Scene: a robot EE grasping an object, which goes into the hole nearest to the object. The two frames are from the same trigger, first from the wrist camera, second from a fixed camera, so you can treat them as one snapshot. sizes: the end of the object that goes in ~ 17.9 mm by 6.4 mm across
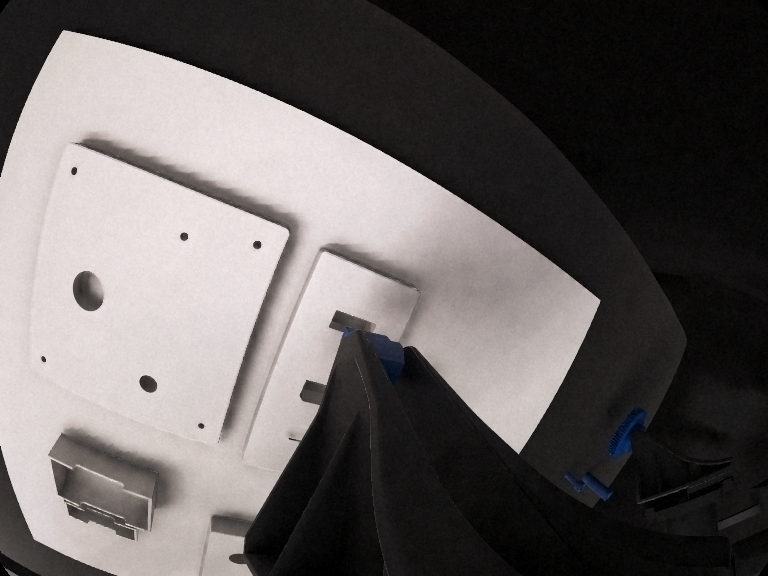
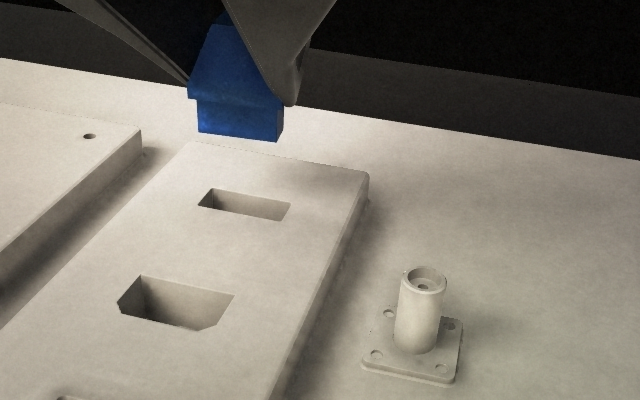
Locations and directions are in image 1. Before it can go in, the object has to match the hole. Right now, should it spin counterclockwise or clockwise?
clockwise
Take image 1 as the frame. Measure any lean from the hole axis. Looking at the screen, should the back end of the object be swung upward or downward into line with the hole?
upward
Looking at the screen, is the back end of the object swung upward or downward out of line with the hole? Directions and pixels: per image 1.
downward
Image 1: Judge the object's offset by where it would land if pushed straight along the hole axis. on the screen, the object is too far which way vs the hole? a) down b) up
b
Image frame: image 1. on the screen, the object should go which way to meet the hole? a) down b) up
a
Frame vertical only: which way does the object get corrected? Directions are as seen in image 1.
Toward the bottom
